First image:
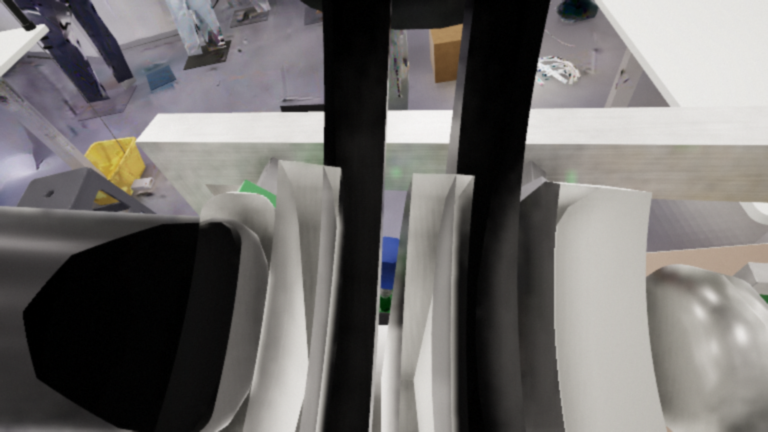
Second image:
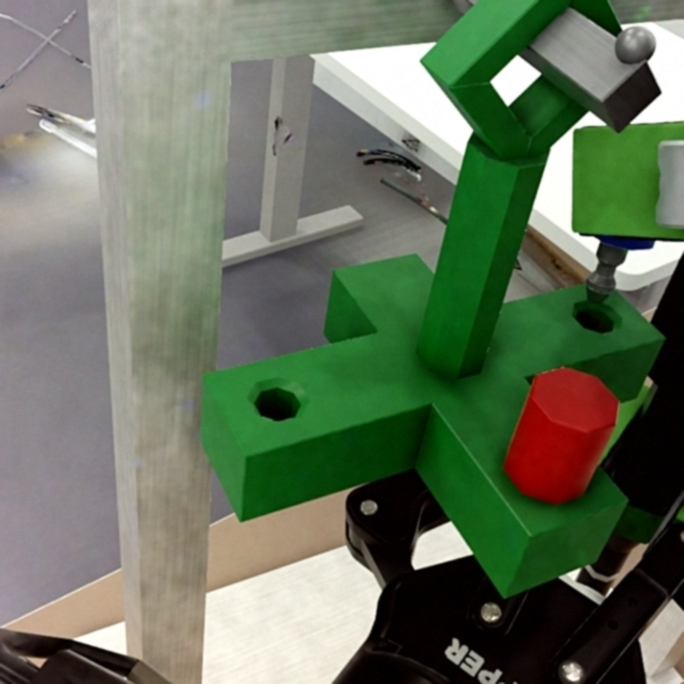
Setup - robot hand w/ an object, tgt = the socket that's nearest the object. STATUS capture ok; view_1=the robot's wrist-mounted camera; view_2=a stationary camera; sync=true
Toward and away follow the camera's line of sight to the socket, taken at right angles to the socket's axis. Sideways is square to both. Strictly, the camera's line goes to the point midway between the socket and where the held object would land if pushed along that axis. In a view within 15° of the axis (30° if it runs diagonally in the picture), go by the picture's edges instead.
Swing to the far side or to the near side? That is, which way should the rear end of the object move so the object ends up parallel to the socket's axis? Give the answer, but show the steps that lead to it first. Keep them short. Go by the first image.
Leading end at (385, 295)
30 mm back along its center line: (387, 259)
If it were straight, that would be at (376, 267)
The difference has a component of 4.4 px to the far side
At about 1.81 px/mm, that's 4.4 / 1.81 = 2.4 mm
Its rear end leans asin(2.4 / 30) = 5° that way, so its leading end points to the near side
Final answer: Near side
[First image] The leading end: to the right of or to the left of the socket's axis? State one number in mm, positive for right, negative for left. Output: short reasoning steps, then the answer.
Leading end at (385, 295), socket at (384, 302)
Gap along the axis ≈ 2.6 mm
Pushed straight in, it lands at (385, 297)
Its miss has a component of 2.6 px right
Scale that way ≈ 1.87 px/mm
Offset = 2.6 / 1.87 = 1.4 mm
Final answer: 1.4
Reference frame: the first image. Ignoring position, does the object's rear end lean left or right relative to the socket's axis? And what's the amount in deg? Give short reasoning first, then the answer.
Leading end at (385, 295)
30 mm back along its center line: (387, 259)
If it were straight, that would be at (376, 267)
The difference has a component of 13.6 px right
At about 2.11 px/mm, that's 13.6 / 2.11 = 6.4 mm
Its rear end leans asin(6.4 / 30) = 12° that way, so its leading end points left
Final answer: Right, 12 degrees
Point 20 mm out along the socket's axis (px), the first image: (378, 284)
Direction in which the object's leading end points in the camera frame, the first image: [-0.04, 0.72, 0.70]
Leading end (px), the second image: (594, 301)
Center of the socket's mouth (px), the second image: (596, 316)
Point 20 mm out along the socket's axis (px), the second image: (624, 249)
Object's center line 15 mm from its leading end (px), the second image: (614, 244)
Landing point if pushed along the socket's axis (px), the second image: (591, 309)
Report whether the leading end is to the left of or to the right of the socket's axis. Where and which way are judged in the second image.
Left
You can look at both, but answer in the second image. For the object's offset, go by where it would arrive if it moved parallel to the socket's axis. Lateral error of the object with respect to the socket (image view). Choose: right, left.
Left
